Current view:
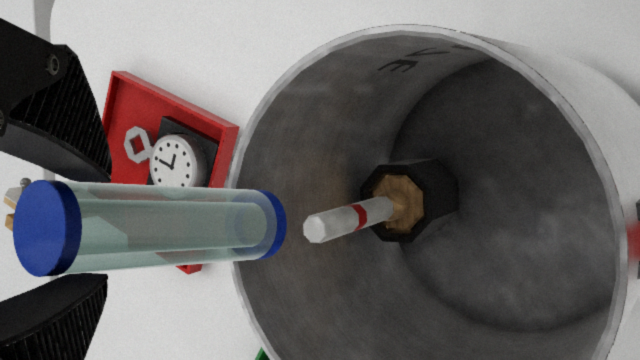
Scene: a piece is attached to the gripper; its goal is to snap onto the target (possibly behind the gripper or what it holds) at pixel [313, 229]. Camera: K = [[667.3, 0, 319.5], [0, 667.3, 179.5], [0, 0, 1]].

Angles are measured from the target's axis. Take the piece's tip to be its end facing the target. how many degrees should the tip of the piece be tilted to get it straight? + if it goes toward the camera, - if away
-2.0°
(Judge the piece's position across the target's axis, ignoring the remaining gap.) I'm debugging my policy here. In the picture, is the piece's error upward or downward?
Upward
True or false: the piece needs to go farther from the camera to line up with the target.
False
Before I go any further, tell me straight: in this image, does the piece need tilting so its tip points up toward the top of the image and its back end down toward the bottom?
Yes
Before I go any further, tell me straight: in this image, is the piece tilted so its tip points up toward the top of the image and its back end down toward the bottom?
No
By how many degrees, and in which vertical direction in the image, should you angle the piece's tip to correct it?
9.4° up
